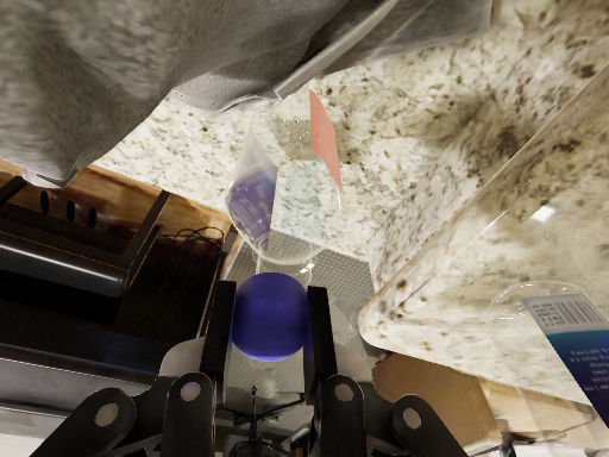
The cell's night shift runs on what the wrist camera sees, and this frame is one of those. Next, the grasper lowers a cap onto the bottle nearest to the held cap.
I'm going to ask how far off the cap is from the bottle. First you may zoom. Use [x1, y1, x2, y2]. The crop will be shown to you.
[210, 240, 350, 380]
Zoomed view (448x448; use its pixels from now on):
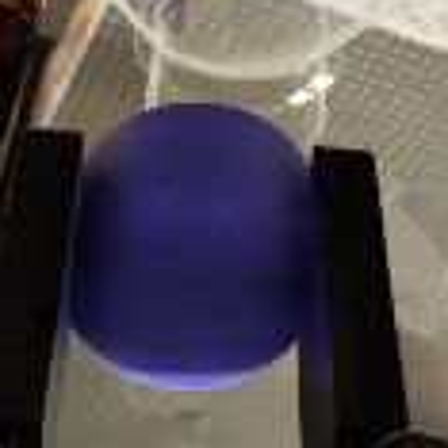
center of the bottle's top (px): [235, 117]
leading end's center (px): [197, 198]
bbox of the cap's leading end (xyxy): [78, 101, 314, 286]
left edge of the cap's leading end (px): [78, 192]
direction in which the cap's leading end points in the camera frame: [-0.05, -0.45, 0.89]
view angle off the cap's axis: 40°
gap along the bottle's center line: 12.4 mm
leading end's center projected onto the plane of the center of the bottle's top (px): [203, 126]
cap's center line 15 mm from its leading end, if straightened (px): [188, 300]
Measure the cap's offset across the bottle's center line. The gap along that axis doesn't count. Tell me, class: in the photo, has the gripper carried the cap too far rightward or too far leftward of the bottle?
It has carried it too far leftward.
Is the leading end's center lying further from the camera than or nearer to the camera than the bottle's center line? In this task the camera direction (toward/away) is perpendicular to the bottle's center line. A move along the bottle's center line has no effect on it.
further
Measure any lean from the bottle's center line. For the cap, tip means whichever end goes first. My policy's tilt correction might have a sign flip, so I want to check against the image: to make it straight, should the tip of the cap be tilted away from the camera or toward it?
The tip should be tilted toward the camera.
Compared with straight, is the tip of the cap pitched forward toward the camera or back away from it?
The tip is pitched back away from the camera.
